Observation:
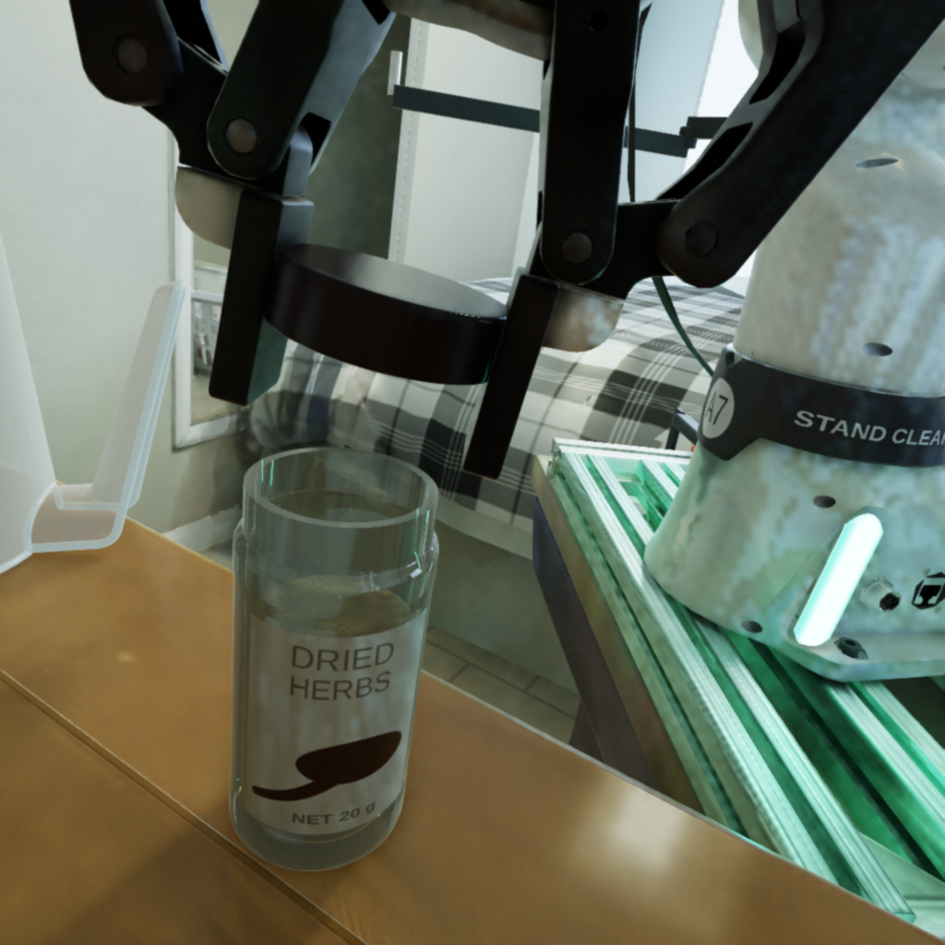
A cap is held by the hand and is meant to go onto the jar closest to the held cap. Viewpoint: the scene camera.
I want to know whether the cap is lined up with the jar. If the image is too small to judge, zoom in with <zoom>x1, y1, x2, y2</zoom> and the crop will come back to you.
<zoom>170, 160, 560, 550</zoom>
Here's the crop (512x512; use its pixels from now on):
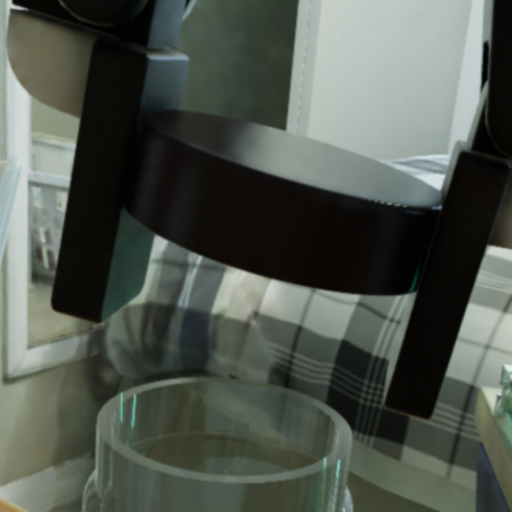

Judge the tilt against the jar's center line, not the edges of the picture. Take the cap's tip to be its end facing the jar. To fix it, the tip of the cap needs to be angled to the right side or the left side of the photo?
It needs to be angled to the right side.

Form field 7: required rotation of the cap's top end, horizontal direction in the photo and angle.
Left, 8°

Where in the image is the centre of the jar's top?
(228, 423)

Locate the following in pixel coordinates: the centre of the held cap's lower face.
(280, 238)

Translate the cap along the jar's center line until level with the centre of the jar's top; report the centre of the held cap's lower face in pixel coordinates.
(262, 423)

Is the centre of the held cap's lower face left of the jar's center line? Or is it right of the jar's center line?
right

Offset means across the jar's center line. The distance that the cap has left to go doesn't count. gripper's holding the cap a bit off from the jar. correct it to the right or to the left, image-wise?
to the left

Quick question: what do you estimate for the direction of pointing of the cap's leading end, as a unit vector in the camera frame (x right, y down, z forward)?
[-0.28, 0.89, 0.37]

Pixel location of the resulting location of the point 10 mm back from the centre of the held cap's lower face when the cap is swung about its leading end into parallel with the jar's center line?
(287, 168)

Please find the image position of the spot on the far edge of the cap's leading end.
(281, 206)

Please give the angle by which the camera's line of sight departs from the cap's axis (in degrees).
77°

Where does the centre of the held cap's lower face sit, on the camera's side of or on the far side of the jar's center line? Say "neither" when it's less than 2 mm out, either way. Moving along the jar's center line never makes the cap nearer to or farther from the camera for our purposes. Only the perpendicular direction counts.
neither

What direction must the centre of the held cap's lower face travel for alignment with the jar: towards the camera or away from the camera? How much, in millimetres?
towards, 1.3 mm
